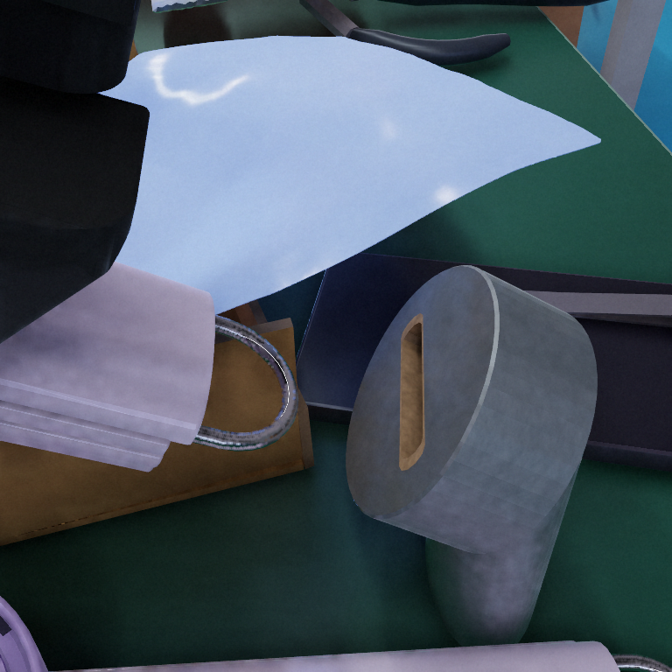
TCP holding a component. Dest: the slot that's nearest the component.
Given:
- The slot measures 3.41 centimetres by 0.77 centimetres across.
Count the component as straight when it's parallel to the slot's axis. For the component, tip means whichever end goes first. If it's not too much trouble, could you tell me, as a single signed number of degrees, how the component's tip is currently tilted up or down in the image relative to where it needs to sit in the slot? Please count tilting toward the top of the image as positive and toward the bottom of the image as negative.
+5.7°

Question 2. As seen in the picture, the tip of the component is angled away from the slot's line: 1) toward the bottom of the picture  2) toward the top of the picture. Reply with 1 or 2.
2

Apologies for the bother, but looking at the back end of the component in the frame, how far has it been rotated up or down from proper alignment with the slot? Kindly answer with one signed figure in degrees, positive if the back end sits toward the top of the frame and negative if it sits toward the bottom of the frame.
-5.7°

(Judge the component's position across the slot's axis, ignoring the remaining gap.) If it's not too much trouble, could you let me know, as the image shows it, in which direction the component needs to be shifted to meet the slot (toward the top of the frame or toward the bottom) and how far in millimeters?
Toward the top of the frame, 11.7 mm

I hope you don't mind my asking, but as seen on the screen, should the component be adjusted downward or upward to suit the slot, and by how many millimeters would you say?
Upward, 11.7 mm

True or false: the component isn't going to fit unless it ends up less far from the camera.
True

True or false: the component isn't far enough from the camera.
False

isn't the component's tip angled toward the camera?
no

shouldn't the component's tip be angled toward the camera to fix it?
yes
